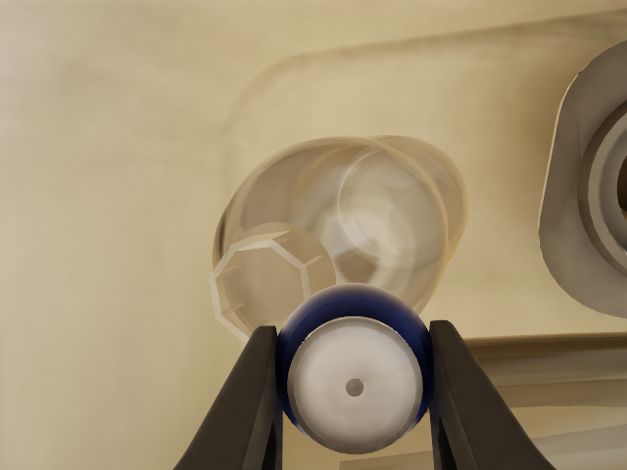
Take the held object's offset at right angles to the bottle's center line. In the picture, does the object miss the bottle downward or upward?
It misses downward in the picture.
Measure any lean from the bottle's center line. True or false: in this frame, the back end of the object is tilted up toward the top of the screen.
True
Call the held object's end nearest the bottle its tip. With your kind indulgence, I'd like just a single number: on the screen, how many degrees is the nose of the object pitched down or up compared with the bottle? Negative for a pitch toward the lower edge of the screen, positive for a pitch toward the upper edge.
-10°
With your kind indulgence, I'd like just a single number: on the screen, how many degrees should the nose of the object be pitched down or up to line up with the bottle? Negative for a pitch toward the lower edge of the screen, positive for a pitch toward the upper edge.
+10°
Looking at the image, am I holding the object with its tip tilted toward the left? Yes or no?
Yes
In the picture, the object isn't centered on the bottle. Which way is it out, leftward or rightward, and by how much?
Rightward, 18.9 mm
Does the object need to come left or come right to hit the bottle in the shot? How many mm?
Left, 18.9 mm
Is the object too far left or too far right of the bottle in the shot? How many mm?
Right, 18.9 mm
